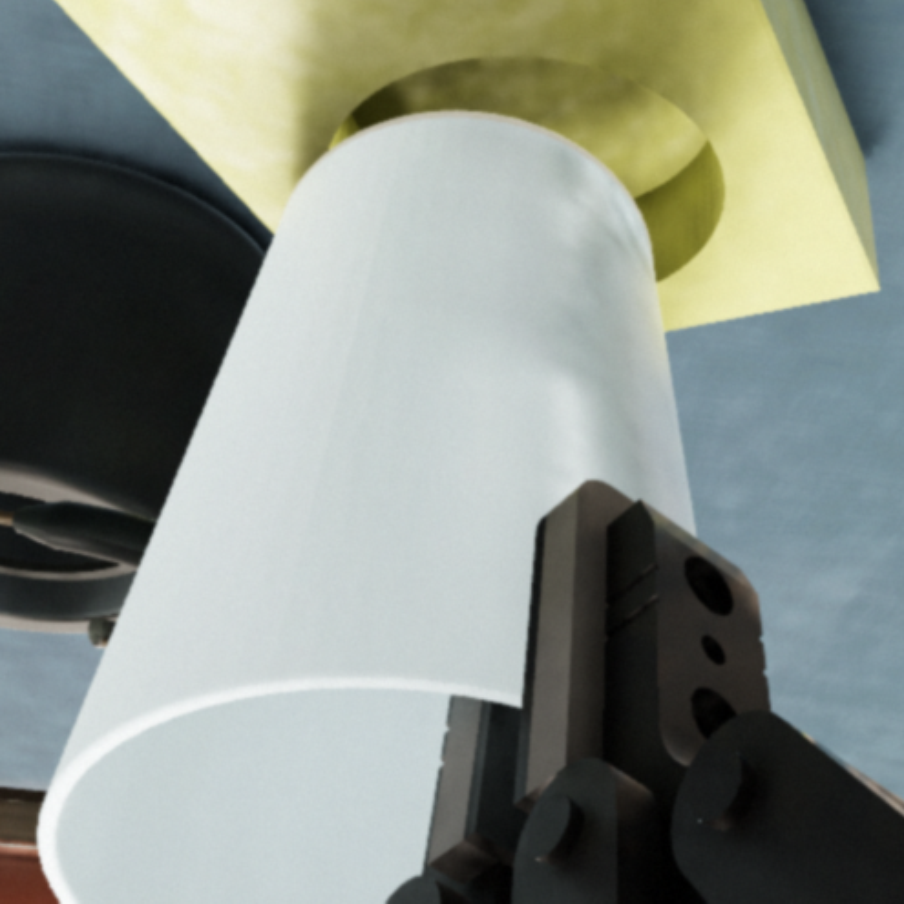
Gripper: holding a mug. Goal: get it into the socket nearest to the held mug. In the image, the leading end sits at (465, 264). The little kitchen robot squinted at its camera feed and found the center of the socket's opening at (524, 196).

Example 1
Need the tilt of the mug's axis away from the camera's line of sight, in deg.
40.0°

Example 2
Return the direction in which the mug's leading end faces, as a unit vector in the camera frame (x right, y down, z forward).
[0.01, -0.60, 0.80]

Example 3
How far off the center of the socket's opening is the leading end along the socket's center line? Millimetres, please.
9.5 mm

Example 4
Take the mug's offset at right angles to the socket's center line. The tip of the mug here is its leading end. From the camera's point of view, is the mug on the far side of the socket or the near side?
The far side

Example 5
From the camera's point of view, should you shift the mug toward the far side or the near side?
The near side

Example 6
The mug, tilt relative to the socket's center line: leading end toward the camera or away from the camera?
away

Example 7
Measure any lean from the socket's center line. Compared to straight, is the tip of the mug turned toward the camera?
No
